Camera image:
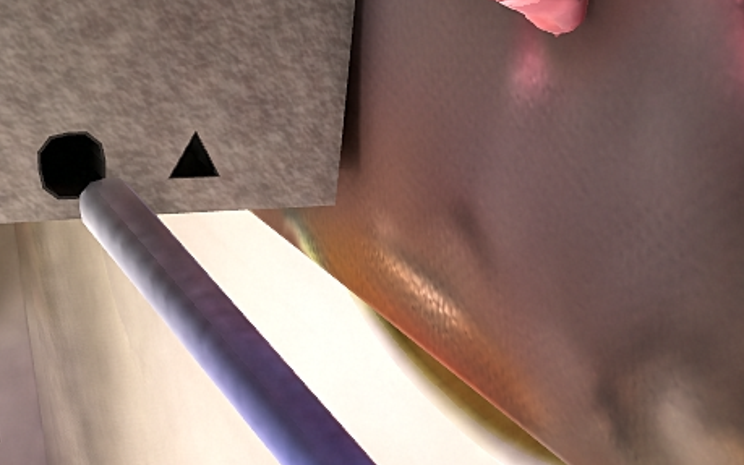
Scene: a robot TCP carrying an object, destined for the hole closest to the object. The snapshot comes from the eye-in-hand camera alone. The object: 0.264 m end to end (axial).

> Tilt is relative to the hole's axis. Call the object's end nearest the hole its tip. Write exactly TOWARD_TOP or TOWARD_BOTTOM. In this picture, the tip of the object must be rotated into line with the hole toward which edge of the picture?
TOWARD_BOTTOM
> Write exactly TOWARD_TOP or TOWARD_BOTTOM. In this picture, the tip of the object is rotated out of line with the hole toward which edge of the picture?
TOWARD_TOP
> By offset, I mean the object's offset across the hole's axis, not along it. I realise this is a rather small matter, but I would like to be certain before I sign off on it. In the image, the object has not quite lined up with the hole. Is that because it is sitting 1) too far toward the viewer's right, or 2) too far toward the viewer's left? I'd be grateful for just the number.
1
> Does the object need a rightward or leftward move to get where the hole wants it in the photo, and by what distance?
Leftward, 1 mm
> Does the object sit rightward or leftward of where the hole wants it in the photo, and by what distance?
Rightward, 1 mm
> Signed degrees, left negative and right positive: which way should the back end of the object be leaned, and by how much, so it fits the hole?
-4°
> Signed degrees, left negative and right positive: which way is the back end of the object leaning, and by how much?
+4°
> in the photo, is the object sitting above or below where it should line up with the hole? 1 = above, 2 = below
2
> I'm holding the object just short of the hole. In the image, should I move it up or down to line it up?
up
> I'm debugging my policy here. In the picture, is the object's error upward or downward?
Downward
